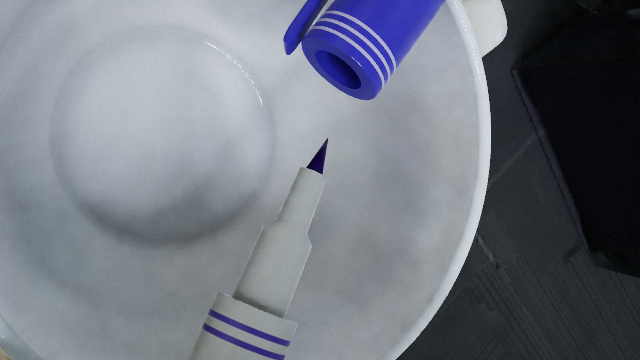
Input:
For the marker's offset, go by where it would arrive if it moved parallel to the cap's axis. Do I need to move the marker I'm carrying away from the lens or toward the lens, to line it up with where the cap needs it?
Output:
I need to move it toward the lens.

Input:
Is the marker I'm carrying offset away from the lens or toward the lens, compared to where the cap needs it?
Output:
It's offset away from the lens.

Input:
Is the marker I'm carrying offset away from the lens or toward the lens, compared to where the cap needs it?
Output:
It's offset away from the lens.

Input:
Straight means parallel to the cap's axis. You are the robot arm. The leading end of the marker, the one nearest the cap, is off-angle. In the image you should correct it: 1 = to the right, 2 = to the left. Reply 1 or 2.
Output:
1

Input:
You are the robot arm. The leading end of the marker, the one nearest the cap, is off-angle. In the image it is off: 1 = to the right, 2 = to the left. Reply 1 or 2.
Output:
2

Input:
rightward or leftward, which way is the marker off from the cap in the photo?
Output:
rightward

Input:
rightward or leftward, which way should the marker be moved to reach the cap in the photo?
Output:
leftward
